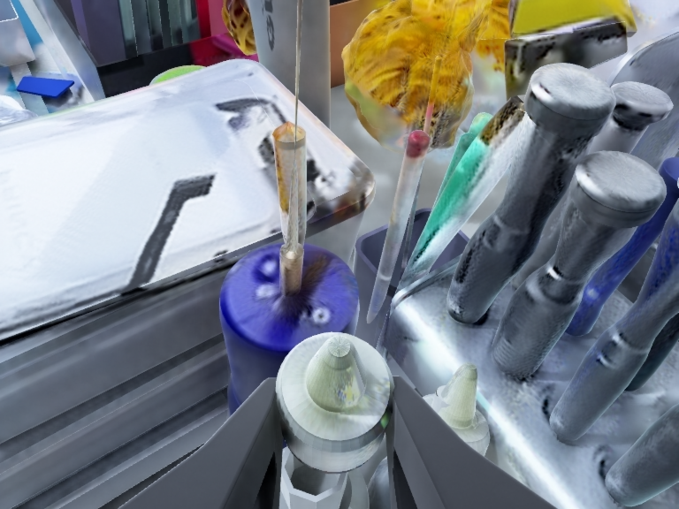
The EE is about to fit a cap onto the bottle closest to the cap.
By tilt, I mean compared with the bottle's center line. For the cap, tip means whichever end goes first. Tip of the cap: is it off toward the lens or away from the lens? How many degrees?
Away from the lens, 7°
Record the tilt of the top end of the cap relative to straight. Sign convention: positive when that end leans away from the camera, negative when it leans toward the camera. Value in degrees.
-7°
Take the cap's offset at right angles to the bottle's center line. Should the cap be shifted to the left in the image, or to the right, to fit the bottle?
It should be shifted to the left.
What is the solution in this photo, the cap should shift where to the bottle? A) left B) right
A
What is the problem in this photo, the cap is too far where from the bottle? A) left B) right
B
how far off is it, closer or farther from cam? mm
closer, 1 mm
